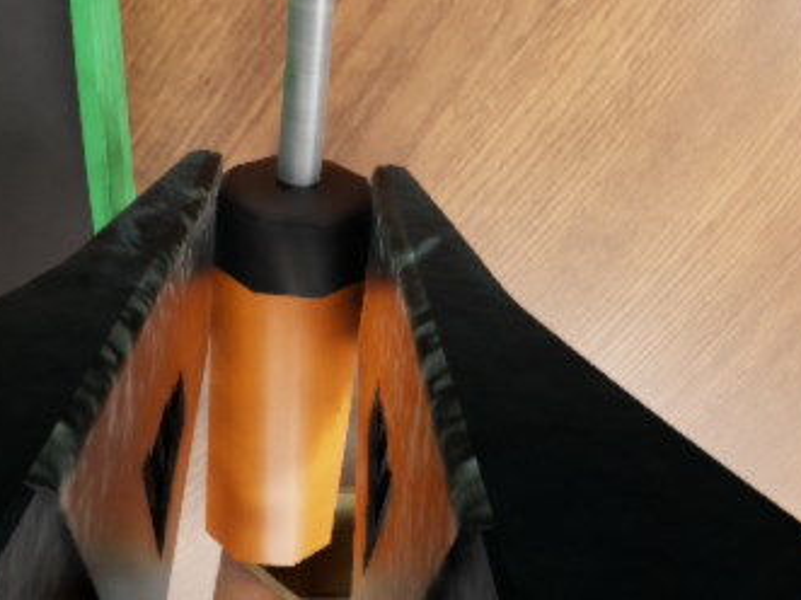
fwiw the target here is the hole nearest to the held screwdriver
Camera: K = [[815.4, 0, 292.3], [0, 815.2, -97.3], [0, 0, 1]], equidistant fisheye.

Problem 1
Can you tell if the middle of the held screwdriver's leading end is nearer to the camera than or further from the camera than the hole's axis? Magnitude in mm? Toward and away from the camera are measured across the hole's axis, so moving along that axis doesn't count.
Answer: further, 3.0 mm
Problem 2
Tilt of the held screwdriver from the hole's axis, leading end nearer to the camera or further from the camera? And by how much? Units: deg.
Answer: nearer, 1°
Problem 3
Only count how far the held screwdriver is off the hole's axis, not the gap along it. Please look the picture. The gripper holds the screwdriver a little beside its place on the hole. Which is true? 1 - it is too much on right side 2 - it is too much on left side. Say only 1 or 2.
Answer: 2
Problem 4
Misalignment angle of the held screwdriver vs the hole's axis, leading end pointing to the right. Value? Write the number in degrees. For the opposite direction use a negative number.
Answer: -6
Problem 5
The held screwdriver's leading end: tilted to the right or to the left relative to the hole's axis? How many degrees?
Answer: left, 6°
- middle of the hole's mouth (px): (332, 543)
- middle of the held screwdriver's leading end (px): (269, 524)
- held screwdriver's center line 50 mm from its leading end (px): (291, 256)
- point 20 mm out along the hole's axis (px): (331, 456)
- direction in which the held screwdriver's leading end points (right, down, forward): [-0.07, 0.99, 0.09]
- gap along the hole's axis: 1.7 mm
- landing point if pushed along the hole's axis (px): (269, 531)
